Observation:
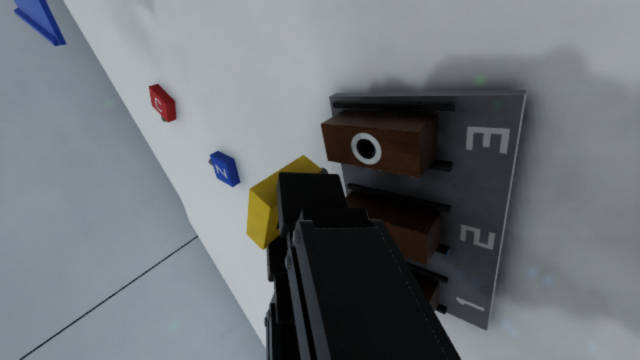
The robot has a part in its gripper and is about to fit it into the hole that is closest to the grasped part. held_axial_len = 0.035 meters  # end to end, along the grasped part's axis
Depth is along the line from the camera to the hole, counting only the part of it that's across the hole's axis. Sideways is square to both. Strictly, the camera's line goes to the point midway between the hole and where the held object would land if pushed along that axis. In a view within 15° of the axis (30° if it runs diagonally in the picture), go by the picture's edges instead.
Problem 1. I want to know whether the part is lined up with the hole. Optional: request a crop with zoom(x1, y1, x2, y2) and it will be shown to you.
zoom(300, 120, 400, 220)
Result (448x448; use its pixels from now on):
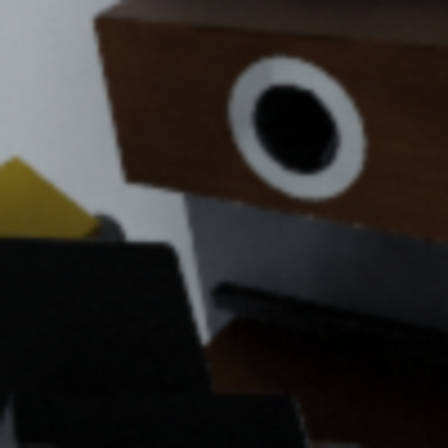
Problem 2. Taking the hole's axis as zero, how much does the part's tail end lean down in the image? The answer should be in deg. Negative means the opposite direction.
-1
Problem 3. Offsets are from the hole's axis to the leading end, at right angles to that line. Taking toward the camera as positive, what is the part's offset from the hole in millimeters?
-9.8 mm
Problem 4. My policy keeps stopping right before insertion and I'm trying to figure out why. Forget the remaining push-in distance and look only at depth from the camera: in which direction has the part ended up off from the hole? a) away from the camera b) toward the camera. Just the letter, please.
a
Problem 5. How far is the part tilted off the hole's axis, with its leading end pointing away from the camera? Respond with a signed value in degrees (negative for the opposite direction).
0
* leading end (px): [109, 234]
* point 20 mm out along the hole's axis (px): [166, 234]
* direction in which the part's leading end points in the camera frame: [0.63, -0.47, 0.62]
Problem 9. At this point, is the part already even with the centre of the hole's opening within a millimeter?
no
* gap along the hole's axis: 0.0165 m
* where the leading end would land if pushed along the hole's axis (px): [213, 153]
